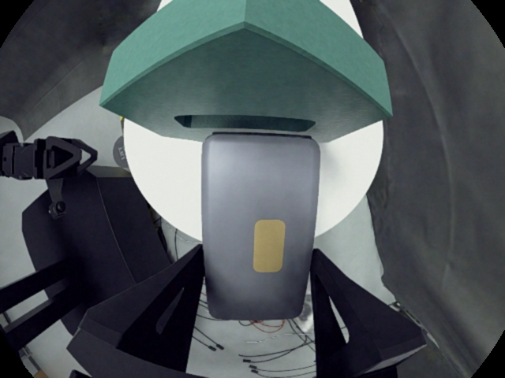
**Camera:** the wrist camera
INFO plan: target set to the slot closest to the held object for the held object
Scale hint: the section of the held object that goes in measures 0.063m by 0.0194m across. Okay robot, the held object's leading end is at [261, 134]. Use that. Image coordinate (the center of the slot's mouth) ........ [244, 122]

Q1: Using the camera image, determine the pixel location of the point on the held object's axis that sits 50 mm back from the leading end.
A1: [259, 224]

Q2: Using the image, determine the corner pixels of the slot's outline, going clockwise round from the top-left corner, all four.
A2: [170, 115], [319, 121], [304, 132], [185, 128]

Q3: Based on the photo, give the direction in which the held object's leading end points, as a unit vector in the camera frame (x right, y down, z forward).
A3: [0.03, -0.99, -0.12]

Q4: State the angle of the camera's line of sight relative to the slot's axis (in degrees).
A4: 74 degrees

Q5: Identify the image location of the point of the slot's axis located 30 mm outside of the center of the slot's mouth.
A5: [242, 182]

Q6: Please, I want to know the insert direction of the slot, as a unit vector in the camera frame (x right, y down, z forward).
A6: [0.04, -1.00, -0.05]

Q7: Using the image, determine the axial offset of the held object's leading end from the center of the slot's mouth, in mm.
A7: 3.5 mm

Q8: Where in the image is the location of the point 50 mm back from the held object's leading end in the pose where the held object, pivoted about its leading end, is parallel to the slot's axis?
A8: [258, 225]

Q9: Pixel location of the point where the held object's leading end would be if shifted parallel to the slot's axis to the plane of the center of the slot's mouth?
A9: [262, 128]

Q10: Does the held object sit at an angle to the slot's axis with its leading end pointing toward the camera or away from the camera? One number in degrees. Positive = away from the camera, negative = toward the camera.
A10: -4

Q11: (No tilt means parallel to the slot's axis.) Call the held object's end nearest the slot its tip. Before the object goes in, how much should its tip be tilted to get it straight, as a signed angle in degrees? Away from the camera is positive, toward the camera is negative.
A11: +4°

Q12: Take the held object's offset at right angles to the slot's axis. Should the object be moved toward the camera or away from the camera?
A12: toward the camera

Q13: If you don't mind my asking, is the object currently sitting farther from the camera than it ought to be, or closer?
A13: farther

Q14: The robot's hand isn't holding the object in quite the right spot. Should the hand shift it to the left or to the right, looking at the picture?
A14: It should shift it to the left.

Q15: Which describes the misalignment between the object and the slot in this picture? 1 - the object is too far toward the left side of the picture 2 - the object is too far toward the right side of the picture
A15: 2
